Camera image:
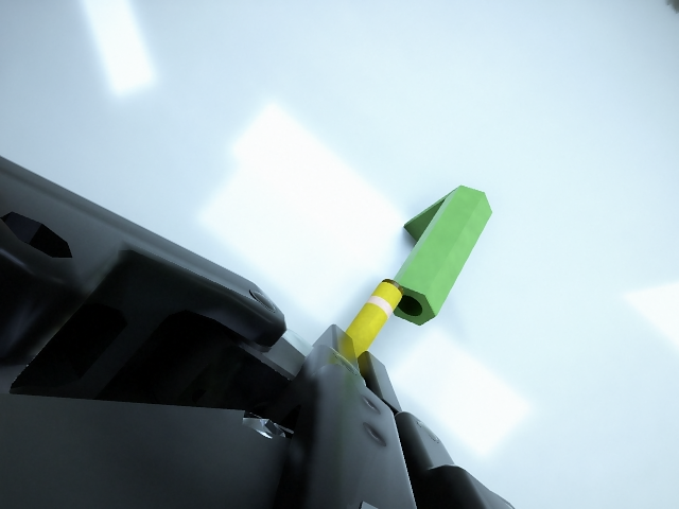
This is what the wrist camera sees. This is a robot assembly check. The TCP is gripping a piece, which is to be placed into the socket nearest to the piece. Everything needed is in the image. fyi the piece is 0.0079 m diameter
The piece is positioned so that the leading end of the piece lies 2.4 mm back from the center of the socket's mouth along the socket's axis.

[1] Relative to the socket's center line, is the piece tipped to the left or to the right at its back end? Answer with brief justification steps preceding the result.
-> Leading end at x=393, y=287
20 mm back along its center line: x=358, y=337
If it were straight, that would be at x=361, y=335
The difference has a component of 2.0 px to the left
At about 3.65 px/mm, that's 2.0 / 3.65 = 0.5 mm
Its back end leans asin(0.5 / 20) = 1° that way, so its leading end points to the right
So: left

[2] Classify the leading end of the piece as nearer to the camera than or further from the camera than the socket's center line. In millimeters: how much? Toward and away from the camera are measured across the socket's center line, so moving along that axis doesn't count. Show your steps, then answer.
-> Leading end at x=393, y=287, socket at x=409, y=305
Gap along the axis ≈ 2.4 mm
Pushed straight in, it lands at x=396, y=281
Its miss has a component of 13.6 px nearer to the camera
Scale that way ≈ 2.01 px/mm
Offset = 13.6 / 2.01 = 6.8 mm
So: nearer, 6.8 mm

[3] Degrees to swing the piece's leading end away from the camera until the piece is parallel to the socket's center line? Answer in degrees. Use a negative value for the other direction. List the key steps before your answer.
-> If it were straight, the piece would be seen about 52° from end-on
It's seen about 57° from end-on
Its back end leans 57 - 52 = 5° further from the camera, so its leading end points nearer to the camera
So: 5

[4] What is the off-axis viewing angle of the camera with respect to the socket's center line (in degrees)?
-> 53°

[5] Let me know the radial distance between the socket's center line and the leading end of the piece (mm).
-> 9.8 mm
